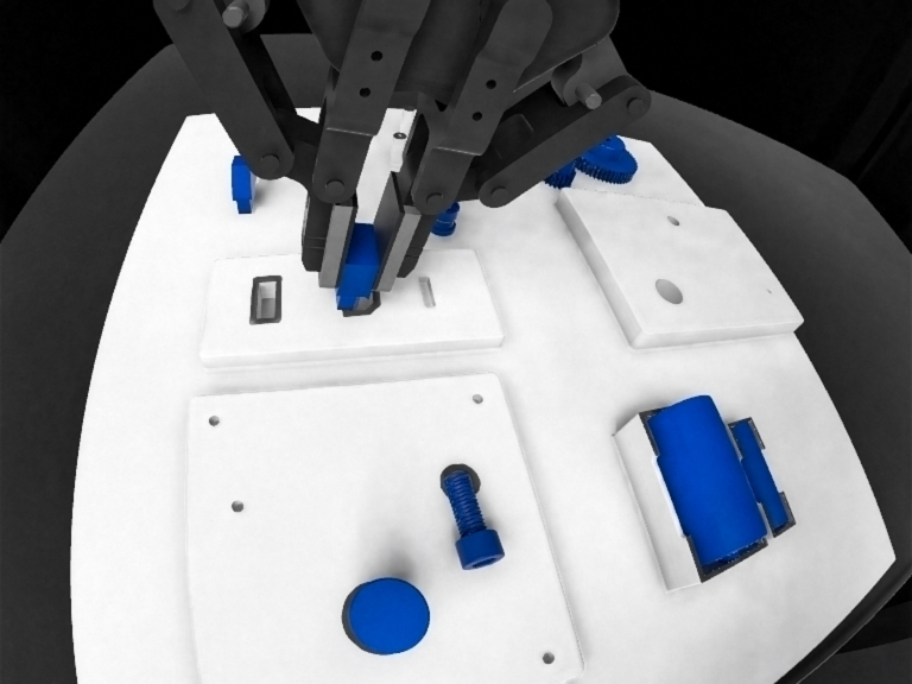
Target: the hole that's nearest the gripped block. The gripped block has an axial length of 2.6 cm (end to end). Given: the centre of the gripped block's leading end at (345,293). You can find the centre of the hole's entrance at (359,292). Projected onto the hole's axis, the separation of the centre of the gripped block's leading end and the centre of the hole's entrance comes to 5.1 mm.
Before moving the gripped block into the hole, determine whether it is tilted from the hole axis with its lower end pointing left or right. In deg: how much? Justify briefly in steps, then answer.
Lower end at (345,293)
20 mm back along its center line: (355,255)
If it were straight, that would be at (346,254)
The difference has a component of 9.0 px right
At about 2.88 px/mm, that's 9.0 / 2.88 = 3.1 mm
Its upper end leans asin(3.1 / 20) = 9° that way, so its lower end points left
Answer: Left, 9°

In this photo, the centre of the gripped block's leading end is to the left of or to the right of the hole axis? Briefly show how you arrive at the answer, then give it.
Lower end at (345,293), hole at (359,292)
Gap along the axis ≈ 5.1 mm
Pushed straight in, it lands at (345,301)
Its miss has a component of 13.7 px left
Scale that way ≈ 2.54 px/mm
Offset = 13.7 / 2.54 = 5.4 mm
Answer: Left

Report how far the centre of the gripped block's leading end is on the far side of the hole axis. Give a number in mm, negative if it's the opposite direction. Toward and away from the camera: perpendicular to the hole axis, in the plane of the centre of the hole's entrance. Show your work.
Lower end at (345,293), hole at (359,292)
Gap along the axis ≈ 5.1 mm
Pushed straight in, it lands at (345,301)
Its miss has a component of 9.7 px to the near side
Scale that way ≈ 1.94 px/mm
Offset = 9.7 / 1.94 = 5.0 mm
Answer: -5.0

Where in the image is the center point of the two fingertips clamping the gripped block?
(355,256)

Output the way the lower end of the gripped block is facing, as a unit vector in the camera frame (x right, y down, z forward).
[-0.35, 0.56, 0.75]

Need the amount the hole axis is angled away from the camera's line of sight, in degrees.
42°

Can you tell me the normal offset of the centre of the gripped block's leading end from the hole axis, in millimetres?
7.3 mm
